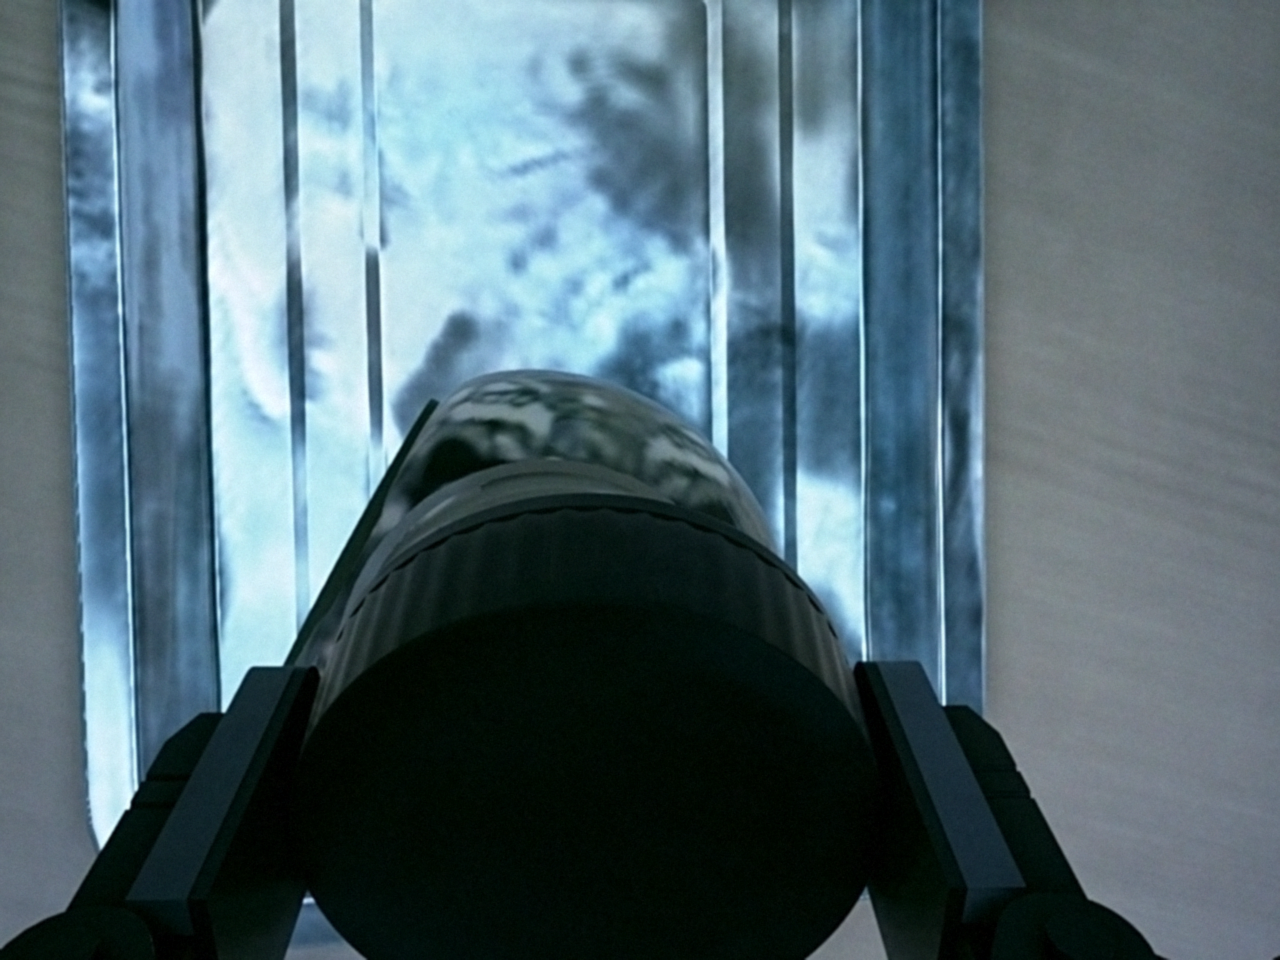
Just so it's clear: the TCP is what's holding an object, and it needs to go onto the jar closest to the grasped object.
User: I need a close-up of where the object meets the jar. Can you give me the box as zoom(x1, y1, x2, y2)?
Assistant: zoom(160, 170, 950, 960)
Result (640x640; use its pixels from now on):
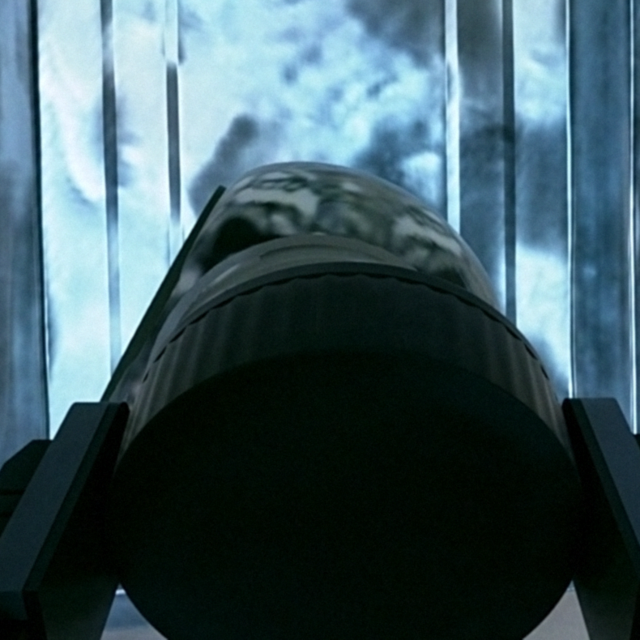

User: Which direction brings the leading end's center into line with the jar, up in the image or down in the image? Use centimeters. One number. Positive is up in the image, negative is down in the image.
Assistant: 0.0

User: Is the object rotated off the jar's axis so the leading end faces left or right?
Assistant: right

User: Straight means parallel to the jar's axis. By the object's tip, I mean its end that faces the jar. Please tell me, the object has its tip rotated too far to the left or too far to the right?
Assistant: Too far to the right.

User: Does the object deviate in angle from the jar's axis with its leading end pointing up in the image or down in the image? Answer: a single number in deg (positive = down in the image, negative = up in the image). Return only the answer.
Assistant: -27

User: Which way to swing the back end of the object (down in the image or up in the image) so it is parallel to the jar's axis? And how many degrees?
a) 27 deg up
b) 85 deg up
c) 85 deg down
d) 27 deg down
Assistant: a
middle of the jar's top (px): x=321, y=418
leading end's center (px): x=348, y=444
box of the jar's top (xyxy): [157, 257, 478, 578]
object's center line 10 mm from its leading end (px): x=347, y=492
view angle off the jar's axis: 13 deg
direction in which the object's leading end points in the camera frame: [-0.03, -0.48, 0.88]

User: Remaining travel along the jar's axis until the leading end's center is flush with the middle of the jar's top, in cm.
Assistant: Unclear from nearly end-on: probably 0.7 to 2.3 cm. A look from the side would help.
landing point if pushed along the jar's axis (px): x=336, y=417
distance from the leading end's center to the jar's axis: 0.3 cm
